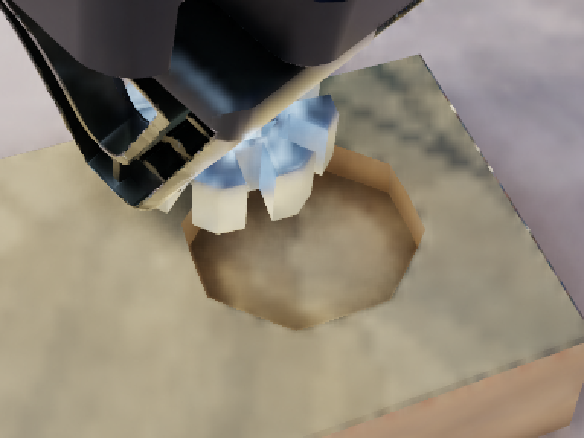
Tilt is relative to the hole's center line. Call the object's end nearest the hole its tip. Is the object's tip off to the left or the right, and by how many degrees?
The left, 5°

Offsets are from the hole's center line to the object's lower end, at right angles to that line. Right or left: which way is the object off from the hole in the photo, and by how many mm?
Left, 11 mm

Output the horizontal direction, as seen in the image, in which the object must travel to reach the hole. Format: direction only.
right

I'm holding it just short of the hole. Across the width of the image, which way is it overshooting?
To the left.

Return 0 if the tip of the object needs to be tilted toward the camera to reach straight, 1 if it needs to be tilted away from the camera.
0

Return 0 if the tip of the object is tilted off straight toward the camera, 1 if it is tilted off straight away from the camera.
1

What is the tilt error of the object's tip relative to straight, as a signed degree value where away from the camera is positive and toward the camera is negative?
+5°

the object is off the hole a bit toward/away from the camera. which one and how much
away, 13 mm

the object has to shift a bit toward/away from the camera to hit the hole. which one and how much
toward, 13 mm
